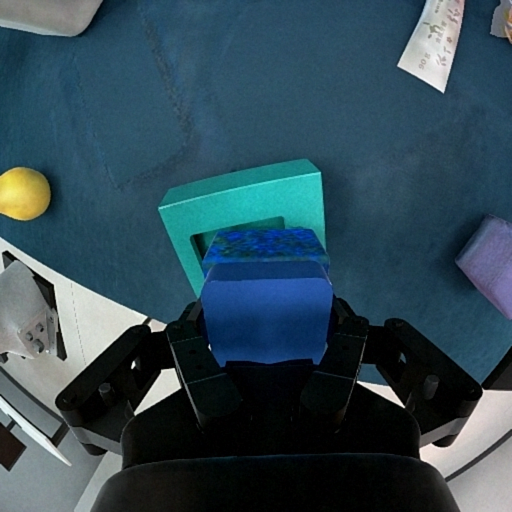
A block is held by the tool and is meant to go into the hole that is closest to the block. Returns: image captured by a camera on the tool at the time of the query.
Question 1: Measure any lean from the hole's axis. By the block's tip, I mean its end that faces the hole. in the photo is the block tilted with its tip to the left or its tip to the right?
right

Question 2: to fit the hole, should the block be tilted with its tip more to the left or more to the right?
left

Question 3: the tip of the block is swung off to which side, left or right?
right

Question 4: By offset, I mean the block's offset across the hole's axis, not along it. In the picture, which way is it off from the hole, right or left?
right

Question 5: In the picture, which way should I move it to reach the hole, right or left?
left

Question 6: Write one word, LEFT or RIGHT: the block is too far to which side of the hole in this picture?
RIGHT

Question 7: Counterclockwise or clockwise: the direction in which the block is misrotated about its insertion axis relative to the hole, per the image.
clockwise

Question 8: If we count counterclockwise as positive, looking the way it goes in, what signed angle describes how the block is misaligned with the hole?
-9°

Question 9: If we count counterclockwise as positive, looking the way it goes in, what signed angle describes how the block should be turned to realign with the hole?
9°

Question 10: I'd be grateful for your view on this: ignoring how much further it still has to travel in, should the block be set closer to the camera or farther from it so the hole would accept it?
closer

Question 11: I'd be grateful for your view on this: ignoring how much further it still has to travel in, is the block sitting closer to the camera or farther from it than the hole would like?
farther

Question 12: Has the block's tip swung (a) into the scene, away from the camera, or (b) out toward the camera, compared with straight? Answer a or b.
a

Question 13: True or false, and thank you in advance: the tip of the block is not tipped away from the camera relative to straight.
False
